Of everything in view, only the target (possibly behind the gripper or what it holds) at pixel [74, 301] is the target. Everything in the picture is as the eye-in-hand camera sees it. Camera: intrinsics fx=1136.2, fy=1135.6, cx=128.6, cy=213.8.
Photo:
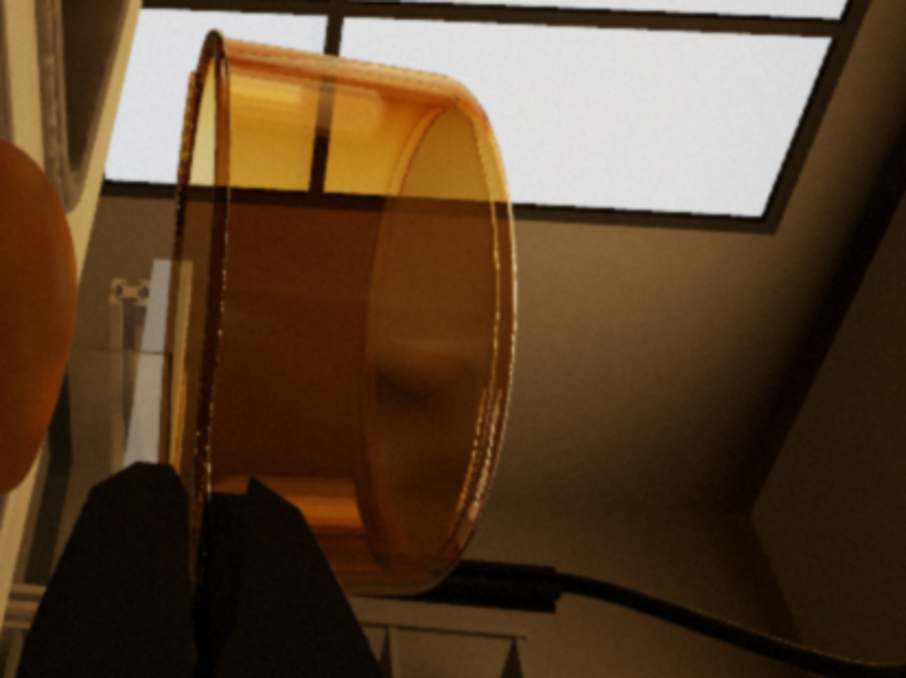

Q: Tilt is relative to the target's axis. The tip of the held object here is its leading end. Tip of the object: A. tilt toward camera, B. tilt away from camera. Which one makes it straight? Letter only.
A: B
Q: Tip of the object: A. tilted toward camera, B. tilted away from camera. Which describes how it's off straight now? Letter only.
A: A
